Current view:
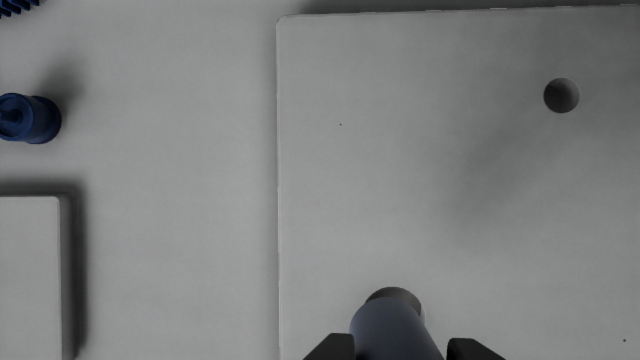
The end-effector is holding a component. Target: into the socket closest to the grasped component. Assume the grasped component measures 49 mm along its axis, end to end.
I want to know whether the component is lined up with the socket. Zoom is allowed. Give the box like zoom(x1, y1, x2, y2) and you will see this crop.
zoom(290, 170, 480, 360)
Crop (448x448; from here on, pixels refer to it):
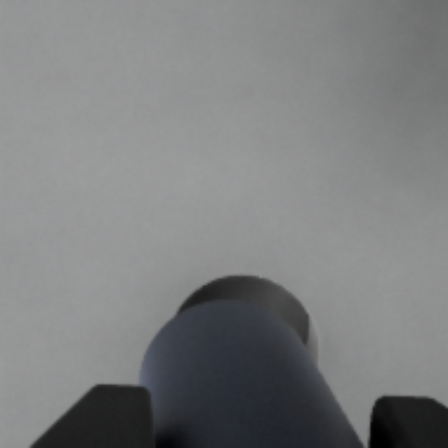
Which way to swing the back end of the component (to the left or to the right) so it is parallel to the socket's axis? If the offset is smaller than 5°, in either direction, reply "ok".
ok
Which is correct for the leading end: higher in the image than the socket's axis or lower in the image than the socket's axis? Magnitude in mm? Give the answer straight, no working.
higher, 5 mm
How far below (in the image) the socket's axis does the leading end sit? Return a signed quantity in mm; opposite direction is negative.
-5
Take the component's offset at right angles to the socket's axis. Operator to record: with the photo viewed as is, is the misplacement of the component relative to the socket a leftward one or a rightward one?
Leftward
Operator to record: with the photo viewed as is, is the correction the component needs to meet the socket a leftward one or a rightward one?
Rightward
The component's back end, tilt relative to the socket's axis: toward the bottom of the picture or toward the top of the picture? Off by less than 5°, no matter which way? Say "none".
none
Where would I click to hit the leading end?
(226, 386)
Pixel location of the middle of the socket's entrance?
(243, 349)
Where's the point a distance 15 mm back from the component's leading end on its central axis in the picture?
(241, 431)
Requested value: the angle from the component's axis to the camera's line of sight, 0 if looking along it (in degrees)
14.3°
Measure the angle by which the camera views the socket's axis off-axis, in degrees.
13.6°
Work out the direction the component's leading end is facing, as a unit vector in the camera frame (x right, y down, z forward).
[0.02, 0.00, 1.00]
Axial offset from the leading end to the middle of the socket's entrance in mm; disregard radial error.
Can't tell exactly when looking along the axis: about 24 to 43 mm. A side view would help.
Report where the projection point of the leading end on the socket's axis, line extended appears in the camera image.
(254, 439)
